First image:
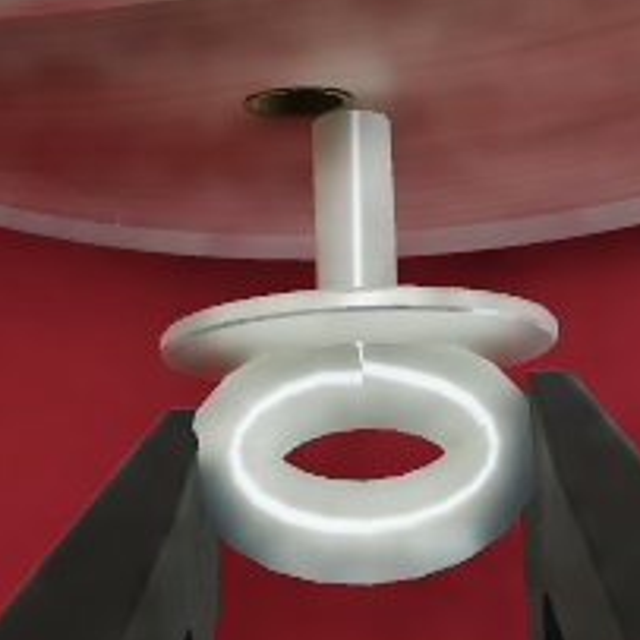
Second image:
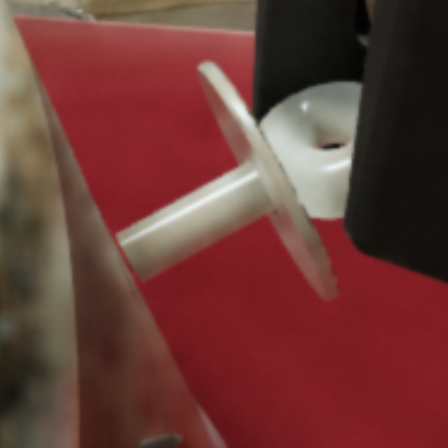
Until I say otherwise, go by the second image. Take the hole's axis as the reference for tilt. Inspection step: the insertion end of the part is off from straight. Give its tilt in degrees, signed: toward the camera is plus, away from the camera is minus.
-3°

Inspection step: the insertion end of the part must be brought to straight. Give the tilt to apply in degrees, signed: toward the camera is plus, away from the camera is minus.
3°

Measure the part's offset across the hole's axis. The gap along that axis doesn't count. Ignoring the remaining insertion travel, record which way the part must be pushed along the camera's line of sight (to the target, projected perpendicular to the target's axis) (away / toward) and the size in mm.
Toward, 4 mm

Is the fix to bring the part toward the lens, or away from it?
Toward the lens, 4 mm.

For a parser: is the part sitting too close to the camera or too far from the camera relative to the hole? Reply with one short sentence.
It is too far from the camera.

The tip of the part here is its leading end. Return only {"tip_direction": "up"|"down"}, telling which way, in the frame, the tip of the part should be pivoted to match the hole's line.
{"tip_direction": "up"}

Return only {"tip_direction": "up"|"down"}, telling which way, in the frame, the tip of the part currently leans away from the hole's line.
{"tip_direction": "down"}
